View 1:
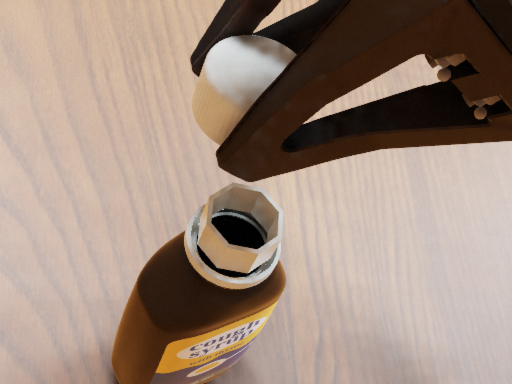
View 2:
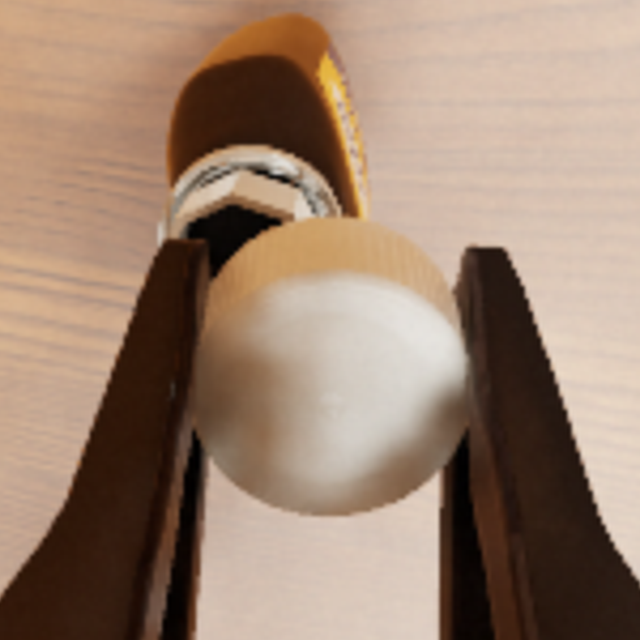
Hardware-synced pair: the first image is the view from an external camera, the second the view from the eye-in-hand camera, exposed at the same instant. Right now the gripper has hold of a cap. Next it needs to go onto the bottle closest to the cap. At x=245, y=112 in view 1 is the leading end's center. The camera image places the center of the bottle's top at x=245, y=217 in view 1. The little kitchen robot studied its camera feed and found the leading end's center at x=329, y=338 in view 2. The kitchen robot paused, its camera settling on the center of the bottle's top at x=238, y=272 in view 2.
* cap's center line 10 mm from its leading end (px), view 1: x=254, y=87
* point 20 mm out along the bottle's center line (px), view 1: x=264, y=180
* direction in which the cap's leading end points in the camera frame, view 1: [-0.25, 0.58, 0.77]
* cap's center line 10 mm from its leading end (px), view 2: x=330, y=379
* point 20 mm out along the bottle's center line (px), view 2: x=218, y=329
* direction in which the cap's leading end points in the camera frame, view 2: [0.10, -0.32, 0.94]
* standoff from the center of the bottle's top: 31.8 mm
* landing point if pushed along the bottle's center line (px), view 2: x=340, y=243
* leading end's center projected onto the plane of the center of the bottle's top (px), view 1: x=218, y=175
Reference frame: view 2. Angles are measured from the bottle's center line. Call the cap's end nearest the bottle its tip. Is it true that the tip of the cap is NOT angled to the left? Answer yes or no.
no
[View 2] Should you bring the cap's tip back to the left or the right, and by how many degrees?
The right, 3°
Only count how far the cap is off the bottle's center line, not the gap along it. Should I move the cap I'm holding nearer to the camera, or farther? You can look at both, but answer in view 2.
I should move it farther.
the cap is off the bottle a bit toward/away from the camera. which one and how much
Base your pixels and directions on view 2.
toward, 8.1 mm
